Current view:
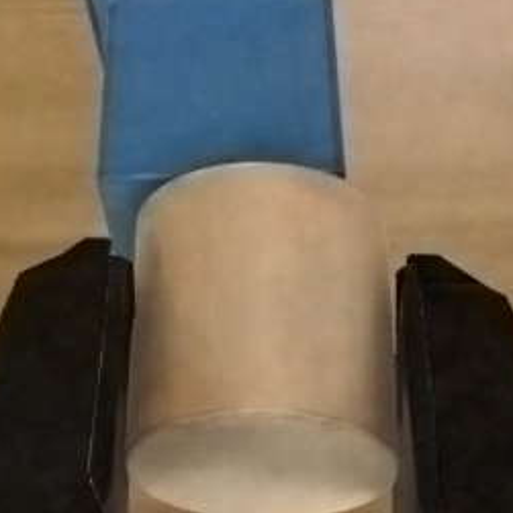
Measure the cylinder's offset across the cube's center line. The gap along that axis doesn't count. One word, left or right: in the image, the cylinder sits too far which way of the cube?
right
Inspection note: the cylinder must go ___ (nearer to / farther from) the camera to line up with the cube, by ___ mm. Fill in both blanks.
Farther from, 5 mm
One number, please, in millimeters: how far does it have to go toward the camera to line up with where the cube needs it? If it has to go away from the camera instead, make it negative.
-5 mm
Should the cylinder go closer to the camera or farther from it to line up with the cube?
Farther
